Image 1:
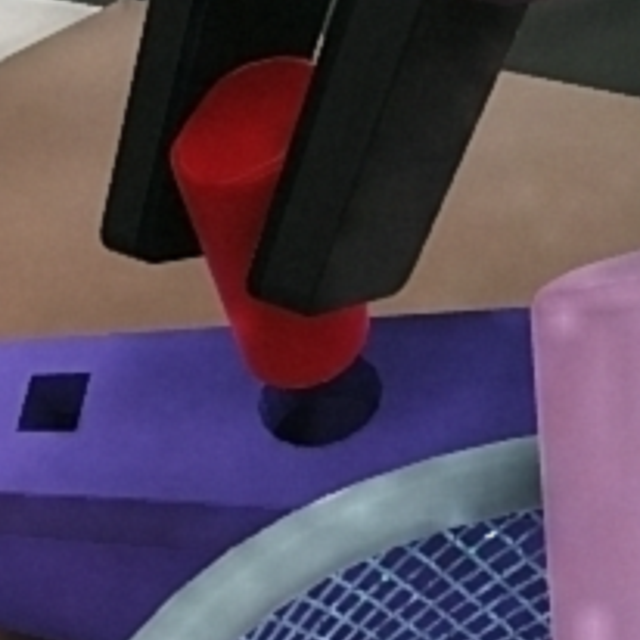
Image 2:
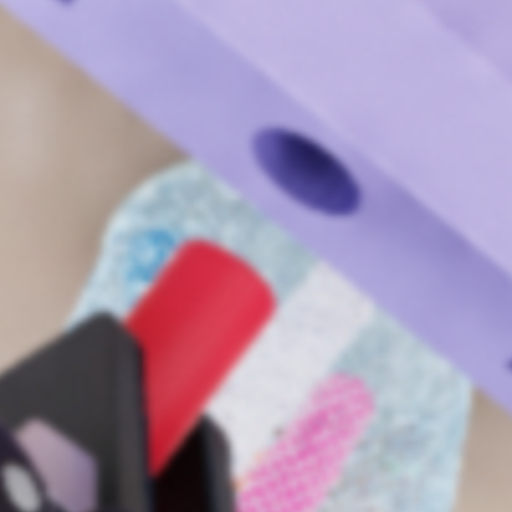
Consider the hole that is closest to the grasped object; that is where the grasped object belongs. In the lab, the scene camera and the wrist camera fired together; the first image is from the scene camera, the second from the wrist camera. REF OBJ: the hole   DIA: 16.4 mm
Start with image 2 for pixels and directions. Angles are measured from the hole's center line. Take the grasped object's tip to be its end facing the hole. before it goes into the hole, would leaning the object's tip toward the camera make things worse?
yes
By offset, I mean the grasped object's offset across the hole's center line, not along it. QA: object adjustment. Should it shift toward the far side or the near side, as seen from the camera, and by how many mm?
Near side, 1.6 mm
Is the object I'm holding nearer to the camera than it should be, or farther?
It's farther than it should be.
